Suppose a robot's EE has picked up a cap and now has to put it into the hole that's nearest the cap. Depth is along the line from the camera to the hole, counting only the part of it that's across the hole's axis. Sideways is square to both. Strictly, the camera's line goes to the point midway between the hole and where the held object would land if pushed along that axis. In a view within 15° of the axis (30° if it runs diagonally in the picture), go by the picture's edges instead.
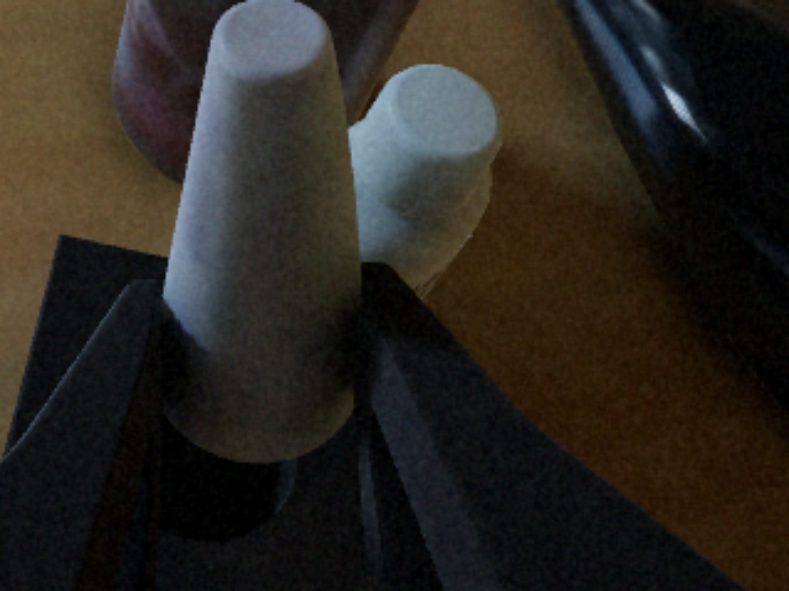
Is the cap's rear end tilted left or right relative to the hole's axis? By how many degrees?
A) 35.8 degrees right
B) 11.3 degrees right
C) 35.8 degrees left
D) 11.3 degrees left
D

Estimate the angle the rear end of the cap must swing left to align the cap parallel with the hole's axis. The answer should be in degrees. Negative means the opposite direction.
-11.3

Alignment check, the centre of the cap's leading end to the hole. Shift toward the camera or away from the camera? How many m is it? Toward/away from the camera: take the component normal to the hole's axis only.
0.0023 m toward

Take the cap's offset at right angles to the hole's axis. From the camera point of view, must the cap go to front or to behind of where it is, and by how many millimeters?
To front, 2.3 mm
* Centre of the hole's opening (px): (203, 447)
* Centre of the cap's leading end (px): (256, 369)
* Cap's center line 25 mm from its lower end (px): (261, 254)
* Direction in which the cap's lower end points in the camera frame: [0.00, 0.64, 0.76]
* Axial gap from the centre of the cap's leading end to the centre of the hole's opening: 0.0206 m
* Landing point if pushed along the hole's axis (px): (218, 435)
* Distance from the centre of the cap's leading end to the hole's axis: 0.0025 m
